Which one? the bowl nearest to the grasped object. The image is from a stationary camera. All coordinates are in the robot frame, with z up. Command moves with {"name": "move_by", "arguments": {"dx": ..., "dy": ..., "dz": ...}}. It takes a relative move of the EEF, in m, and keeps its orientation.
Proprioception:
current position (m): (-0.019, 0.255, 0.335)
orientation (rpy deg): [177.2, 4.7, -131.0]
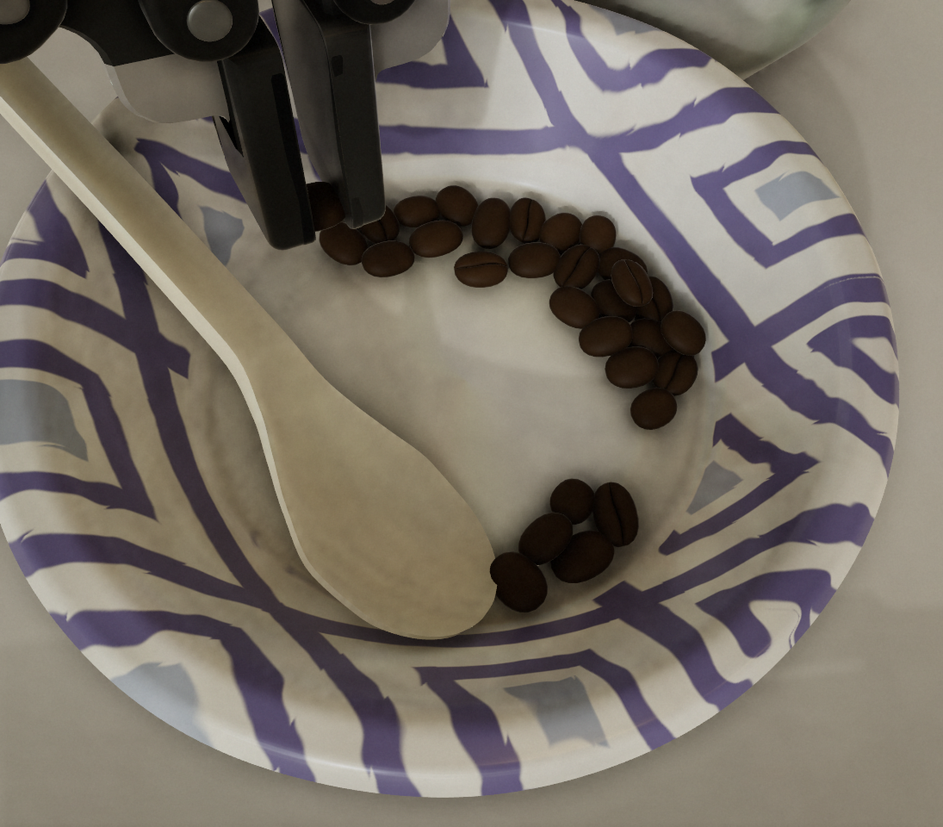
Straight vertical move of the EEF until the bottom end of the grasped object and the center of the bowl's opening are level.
{"name": "move_by", "arguments": {"dx": 0.000, "dy": 0.000, "dz": 0.000}}
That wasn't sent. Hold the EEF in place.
{"name": "move_by", "arguments": {"dx": 0.000, "dy": 0.000, "dz": 0.000}}
